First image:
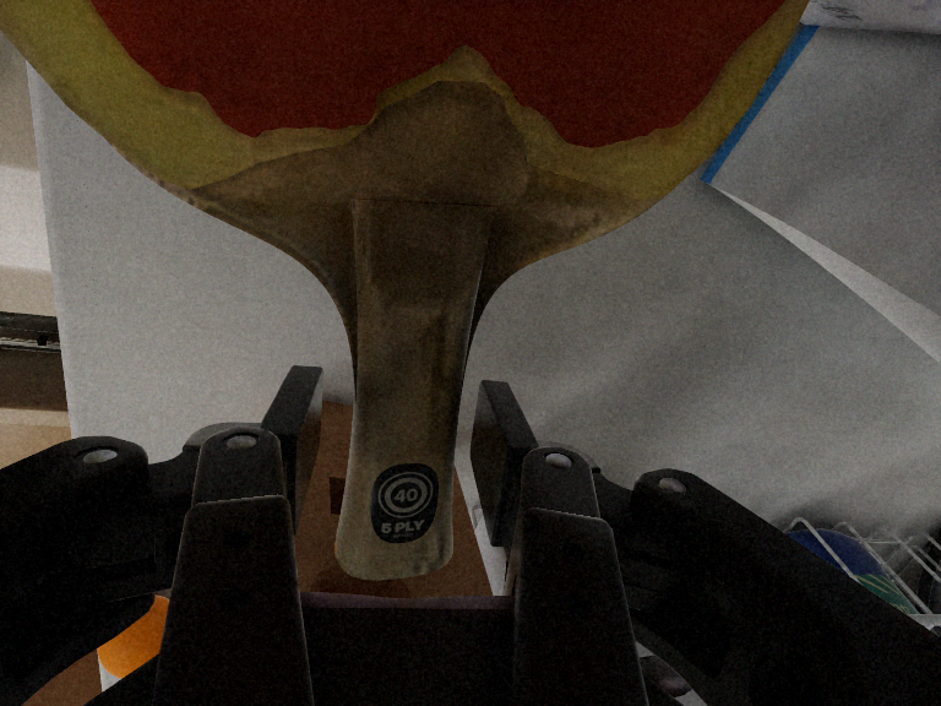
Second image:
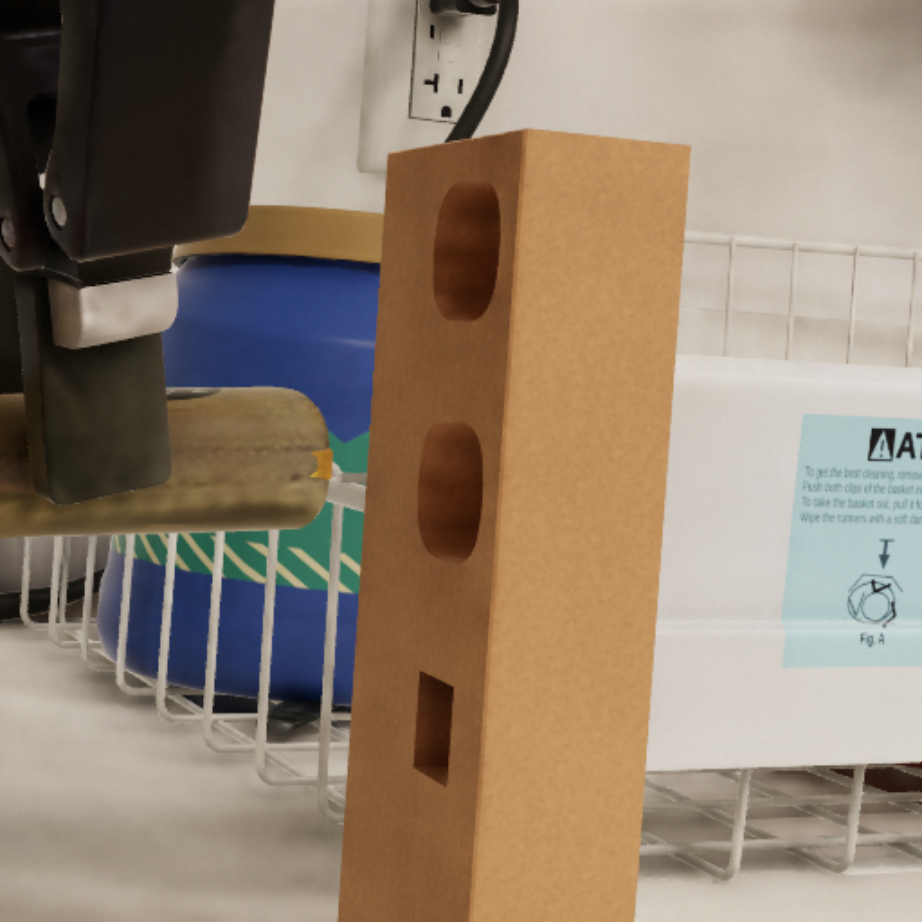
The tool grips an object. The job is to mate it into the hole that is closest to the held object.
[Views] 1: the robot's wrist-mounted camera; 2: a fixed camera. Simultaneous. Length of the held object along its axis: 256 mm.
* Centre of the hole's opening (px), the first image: [363, 602]
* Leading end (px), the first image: [394, 545]
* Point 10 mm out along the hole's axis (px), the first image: [373, 582]
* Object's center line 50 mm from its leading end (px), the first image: [410, 404]
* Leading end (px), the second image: [284, 457]
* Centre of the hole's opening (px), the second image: [449, 490]
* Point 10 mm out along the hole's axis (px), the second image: [399, 488]
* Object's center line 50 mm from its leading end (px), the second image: [32, 464]
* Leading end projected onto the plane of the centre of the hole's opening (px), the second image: [454, 465]
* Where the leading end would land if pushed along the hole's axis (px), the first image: [357, 616]
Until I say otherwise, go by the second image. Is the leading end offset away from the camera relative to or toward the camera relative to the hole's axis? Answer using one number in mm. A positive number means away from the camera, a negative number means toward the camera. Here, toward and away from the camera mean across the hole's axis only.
-3
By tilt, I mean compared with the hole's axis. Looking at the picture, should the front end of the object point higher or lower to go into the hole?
lower
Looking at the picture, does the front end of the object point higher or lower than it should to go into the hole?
higher
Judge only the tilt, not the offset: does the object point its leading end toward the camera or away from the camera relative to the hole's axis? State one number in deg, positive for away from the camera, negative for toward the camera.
15
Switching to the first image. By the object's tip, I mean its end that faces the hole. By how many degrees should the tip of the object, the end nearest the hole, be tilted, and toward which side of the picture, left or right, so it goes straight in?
15° to the left
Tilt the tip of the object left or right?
Left
